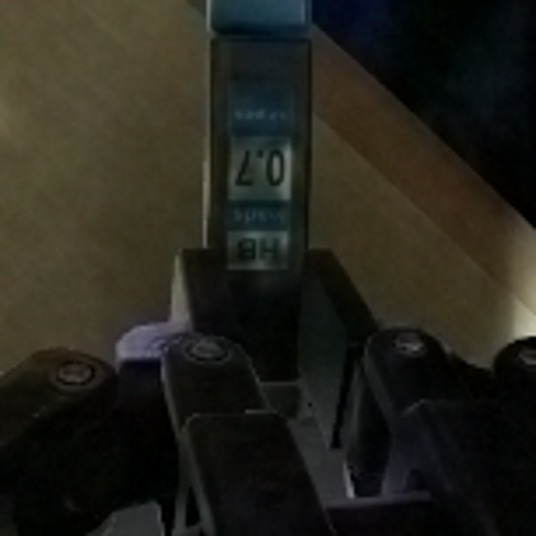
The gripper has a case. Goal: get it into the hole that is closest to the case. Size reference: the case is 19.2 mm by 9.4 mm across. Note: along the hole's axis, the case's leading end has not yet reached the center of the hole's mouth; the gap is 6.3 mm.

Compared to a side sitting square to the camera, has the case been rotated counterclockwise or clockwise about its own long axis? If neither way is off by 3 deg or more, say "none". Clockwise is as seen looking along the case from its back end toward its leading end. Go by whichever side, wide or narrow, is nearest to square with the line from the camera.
counterclockwise
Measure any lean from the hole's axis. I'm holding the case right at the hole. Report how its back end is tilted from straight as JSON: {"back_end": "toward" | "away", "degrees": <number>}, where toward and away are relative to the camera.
{"back_end": "away", "degrees": 11}
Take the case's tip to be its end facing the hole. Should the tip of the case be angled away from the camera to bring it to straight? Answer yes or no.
yes
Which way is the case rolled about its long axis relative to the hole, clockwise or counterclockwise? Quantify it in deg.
1 deg clockwise
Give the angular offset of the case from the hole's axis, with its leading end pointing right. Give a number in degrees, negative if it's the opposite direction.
2
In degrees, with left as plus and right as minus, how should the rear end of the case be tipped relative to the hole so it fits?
-2°
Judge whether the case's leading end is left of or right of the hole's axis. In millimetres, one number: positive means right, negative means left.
-0.7
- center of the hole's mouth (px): [250, 403]
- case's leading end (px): [249, 377]
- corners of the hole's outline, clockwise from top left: [189, 389], [299, 385], [314, 417], [196, 422]
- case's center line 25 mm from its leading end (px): [255, 250]
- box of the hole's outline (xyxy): [189, 385, 314, 422]
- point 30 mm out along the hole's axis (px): [261, 263]
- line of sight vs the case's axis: 72 deg
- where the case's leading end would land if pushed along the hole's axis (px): [246, 404]
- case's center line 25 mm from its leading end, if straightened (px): [258, 257]
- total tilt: 11 deg
